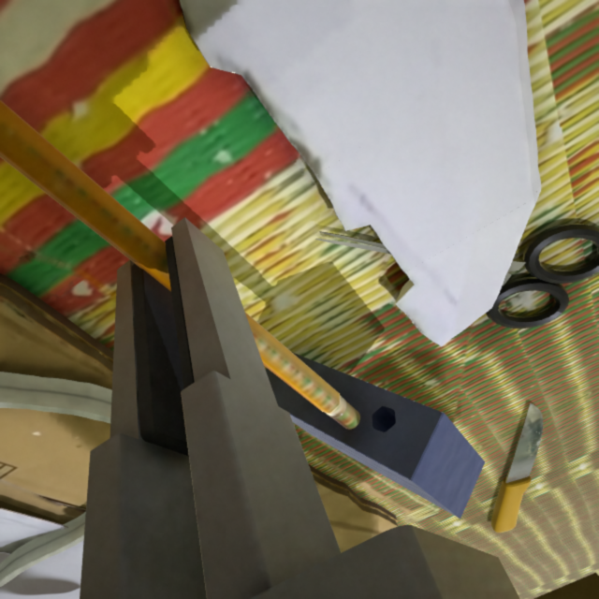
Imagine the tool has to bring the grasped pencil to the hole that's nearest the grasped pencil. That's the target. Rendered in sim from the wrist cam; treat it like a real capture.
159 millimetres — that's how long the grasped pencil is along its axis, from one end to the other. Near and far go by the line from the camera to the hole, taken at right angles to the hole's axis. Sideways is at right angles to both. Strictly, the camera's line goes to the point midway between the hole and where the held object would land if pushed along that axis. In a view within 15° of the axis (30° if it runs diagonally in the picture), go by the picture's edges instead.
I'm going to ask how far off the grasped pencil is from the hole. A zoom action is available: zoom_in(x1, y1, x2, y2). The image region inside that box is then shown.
zoom_in(310, 370, 430, 490)
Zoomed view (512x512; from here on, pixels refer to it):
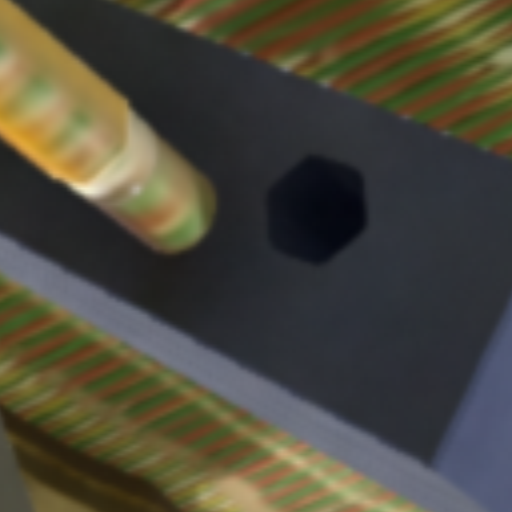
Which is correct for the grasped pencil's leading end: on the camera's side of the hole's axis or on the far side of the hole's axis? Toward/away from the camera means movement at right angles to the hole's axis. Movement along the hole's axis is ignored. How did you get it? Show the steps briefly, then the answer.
Leading end at (184, 216), hole at (315, 209)
Gap along the axis ≈ 3.5 mm
Pushed straight in, it lands at (203, 232)
Its miss has a component of 71.0 px away from the camera
Scale that way ≈ 11.2 px/mm
Offset = 71.0 / 11.2 = 6.3 mm
So: far side
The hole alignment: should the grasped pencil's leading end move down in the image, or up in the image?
up
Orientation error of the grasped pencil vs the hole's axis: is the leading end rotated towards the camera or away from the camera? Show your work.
Leading end at (184, 216)
10 mm back along its center line: (116, 161)
If it were straight, that would be at (124, 167)
The difference has a component of 10.7 px away from the camera
At about 10.97 px/mm, that's 10.7 / 10.97 = 1.0 mm
Its rear end leans asin(1.0 / 10) = 6° that way, so its leading end points towards the camera
So: towards
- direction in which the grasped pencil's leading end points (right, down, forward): [0.58, 0.57, 0.58]
